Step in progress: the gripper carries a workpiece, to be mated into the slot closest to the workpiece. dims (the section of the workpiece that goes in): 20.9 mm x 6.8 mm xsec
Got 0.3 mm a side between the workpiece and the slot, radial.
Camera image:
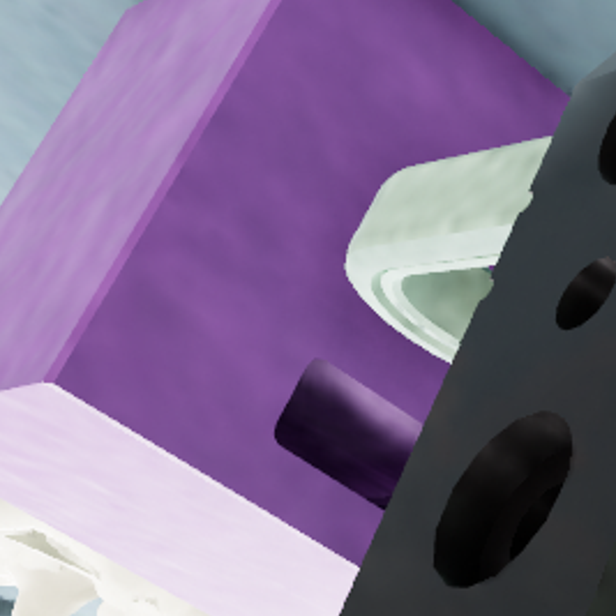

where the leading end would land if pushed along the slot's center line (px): (311, 322)
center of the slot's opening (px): (402, 466)
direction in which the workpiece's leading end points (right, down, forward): [-0.66, 0.06, 0.75]
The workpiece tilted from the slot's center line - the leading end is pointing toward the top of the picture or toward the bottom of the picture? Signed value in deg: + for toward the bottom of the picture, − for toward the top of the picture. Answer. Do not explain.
-4
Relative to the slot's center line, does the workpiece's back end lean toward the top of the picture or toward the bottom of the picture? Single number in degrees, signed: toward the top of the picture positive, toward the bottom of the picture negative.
-4
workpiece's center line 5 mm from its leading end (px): (464, 293)
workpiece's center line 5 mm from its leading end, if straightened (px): (465, 289)
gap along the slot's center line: 16.3 mm
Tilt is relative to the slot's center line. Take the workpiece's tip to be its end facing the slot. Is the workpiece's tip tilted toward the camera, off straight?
No.
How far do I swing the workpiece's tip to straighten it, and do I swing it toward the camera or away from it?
2°, toward the camera
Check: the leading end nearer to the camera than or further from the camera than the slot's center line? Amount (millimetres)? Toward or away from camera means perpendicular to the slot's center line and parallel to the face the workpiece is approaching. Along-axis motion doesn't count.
5.9 mm nearer
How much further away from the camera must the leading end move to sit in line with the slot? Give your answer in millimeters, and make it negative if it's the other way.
5.9
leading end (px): (425, 297)
